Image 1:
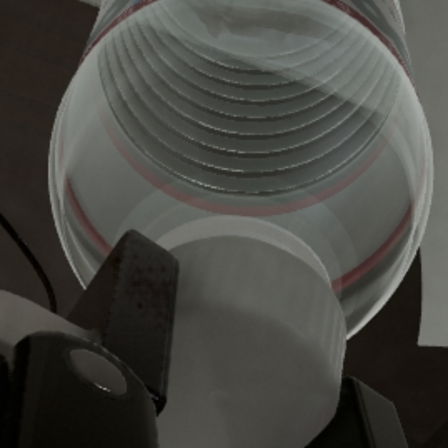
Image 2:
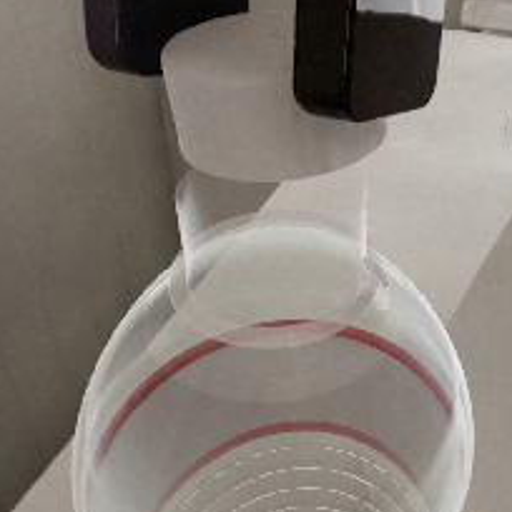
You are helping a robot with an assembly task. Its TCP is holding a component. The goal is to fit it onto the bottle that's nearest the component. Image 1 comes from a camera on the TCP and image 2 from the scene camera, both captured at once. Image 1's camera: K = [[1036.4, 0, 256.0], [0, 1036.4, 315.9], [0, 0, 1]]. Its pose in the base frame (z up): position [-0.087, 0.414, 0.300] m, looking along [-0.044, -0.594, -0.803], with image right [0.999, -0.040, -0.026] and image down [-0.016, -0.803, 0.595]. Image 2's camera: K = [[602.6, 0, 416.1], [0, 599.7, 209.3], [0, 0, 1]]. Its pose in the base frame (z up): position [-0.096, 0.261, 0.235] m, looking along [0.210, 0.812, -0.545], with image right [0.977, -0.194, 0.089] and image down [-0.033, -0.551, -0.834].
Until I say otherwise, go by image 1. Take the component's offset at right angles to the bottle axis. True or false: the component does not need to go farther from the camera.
False

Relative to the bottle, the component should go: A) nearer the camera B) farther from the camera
B

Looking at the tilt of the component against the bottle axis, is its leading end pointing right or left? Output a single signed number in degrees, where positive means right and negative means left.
6

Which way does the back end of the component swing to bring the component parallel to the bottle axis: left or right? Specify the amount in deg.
6° right

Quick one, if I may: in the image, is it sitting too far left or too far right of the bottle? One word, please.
right
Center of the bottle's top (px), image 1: (231, 307)
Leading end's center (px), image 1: (235, 331)
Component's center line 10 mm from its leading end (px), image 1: (223, 383)
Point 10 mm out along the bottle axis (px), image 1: (228, 351)
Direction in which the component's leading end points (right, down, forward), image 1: [0.12, -0.58, 0.80]
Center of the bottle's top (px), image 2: (278, 265)
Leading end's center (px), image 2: (286, 130)
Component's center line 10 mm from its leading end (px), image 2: (276, 59)
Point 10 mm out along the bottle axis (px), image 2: (276, 204)
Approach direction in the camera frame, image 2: [-0.09, 0.83, 0.54]
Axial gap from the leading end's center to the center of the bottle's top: 16.6 mm
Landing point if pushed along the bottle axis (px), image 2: (289, 230)
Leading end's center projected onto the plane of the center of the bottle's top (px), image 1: (240, 257)

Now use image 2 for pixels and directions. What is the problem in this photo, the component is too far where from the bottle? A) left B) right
B

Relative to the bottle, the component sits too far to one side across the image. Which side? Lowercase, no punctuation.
right

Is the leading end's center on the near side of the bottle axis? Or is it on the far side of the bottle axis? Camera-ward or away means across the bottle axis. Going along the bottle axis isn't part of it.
Far side
